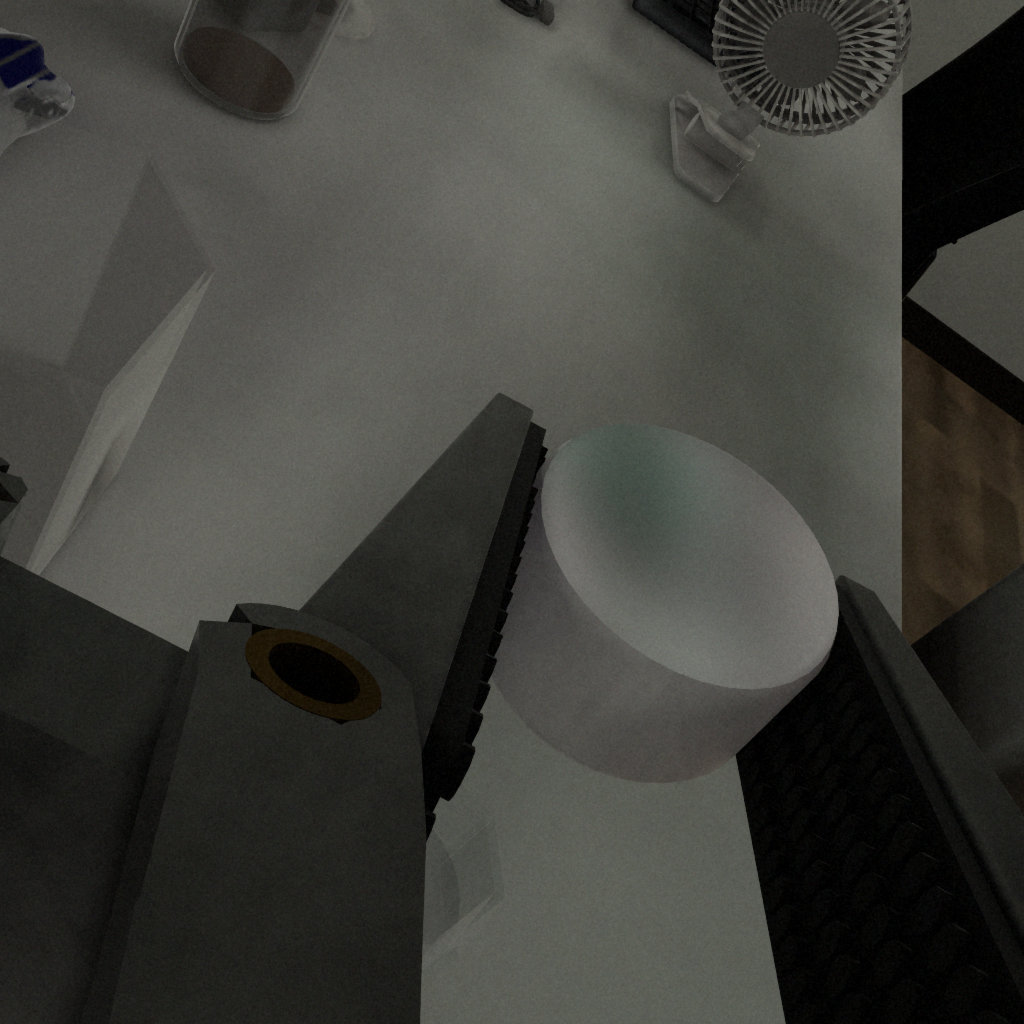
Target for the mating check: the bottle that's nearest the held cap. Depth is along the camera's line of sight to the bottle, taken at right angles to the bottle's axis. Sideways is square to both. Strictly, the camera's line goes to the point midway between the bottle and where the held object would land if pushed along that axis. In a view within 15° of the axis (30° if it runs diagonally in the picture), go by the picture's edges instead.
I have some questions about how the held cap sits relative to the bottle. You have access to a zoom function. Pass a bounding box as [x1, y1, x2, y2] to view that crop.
[260, 394, 890, 1024]
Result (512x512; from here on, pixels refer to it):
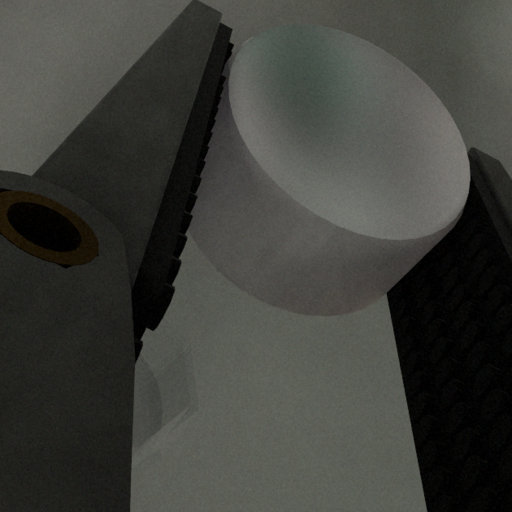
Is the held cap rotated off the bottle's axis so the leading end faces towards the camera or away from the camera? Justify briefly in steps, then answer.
Leading end at (285, 208)
10 mm back along its center line: (320, 164)
If it were straight, that would be at (330, 167)
The difference has a component of 4.7 px towards the camera
At about 4.81 px/mm, that's 4.7 / 4.81 = 1.0 mm
Its back end leans asin(1.0 / 10) = 6° that way, so its leading end points away from the camera
Final answer: Away
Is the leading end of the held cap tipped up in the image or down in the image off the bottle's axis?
Down
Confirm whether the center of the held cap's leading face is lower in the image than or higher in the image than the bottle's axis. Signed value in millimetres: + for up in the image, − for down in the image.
0.5
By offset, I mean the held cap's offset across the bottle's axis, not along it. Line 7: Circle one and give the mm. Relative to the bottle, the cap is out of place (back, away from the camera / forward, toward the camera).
Back, away from the camera, 9.2 mm
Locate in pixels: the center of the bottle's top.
(118, 369)
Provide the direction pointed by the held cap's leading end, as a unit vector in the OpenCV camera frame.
[-0.38, 0.63, 0.68]
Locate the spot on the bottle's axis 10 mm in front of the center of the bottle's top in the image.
(150, 339)
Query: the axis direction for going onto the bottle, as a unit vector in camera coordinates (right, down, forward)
[-0.51, 0.59, 0.63]
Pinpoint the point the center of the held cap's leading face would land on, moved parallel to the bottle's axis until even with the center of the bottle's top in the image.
(152, 333)
